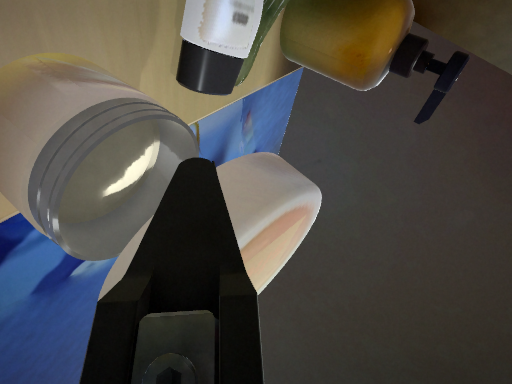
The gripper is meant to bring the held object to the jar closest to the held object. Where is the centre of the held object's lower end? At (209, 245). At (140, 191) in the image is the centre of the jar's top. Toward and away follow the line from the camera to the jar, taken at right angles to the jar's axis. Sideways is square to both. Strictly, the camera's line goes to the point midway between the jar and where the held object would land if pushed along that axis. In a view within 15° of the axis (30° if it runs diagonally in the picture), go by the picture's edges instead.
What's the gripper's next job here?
Swing the held object's tail end 8 degrees up in the image, pivoting on its leading end. Shift the held object 8.0 mm farther from the camera. Then guide it straight on.
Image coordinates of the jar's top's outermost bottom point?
(79, 259)
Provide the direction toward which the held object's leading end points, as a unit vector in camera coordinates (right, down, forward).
[-0.70, -0.61, 0.37]
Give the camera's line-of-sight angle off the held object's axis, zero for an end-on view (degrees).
69
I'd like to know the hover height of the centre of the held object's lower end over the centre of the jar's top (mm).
38.2
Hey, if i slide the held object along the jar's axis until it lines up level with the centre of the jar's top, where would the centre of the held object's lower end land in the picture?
(129, 182)
